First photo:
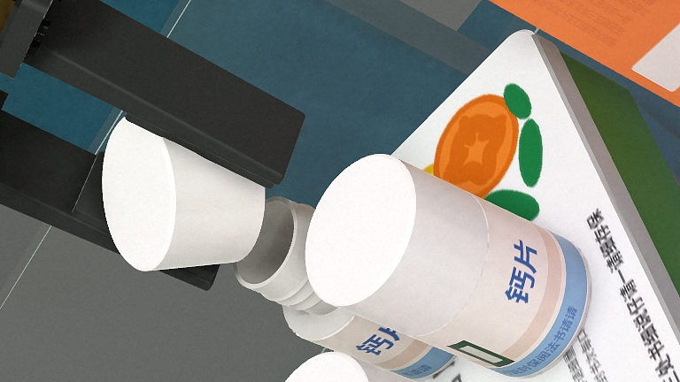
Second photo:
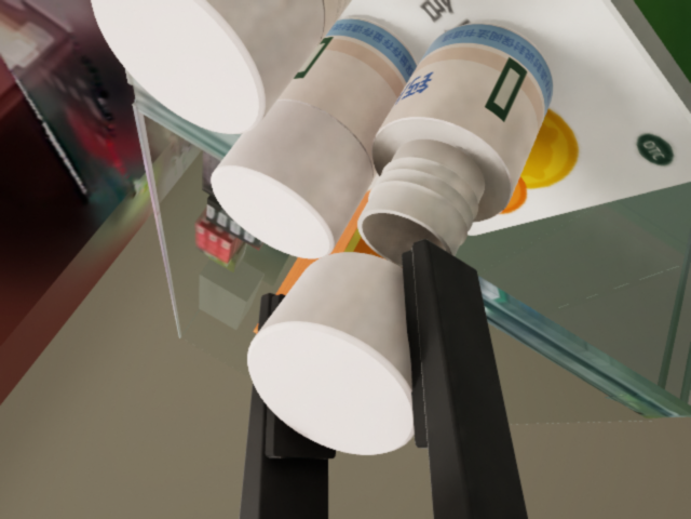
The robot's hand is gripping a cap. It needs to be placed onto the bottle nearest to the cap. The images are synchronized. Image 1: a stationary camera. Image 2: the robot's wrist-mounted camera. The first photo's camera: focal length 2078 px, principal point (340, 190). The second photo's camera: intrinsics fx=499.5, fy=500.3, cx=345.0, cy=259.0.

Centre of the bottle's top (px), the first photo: (264, 242)
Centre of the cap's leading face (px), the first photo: (227, 185)
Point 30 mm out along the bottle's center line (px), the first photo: (176, 204)
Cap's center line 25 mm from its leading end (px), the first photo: (140, 192)
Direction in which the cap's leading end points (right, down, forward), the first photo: [0.85, -0.07, 0.53]
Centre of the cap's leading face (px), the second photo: (368, 317)
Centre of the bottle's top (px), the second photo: (403, 243)
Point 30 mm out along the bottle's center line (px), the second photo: (351, 346)
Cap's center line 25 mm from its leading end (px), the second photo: (329, 390)
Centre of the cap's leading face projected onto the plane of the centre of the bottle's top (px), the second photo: (397, 259)
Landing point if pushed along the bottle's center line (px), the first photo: (280, 208)
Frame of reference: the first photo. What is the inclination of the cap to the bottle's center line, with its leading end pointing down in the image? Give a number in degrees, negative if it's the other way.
-24
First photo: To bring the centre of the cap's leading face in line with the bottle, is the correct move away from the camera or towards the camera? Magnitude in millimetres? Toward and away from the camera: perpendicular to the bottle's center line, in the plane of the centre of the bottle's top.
Away, 0.6 mm
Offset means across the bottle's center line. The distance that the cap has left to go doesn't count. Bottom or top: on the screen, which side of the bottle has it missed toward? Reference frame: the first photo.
top
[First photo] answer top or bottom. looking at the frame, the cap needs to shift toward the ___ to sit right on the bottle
bottom
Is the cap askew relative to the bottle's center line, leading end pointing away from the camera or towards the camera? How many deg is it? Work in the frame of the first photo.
Towards, 2 deg
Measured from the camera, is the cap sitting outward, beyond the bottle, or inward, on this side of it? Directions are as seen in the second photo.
Outward
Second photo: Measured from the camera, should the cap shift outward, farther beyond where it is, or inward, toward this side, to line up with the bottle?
Inward
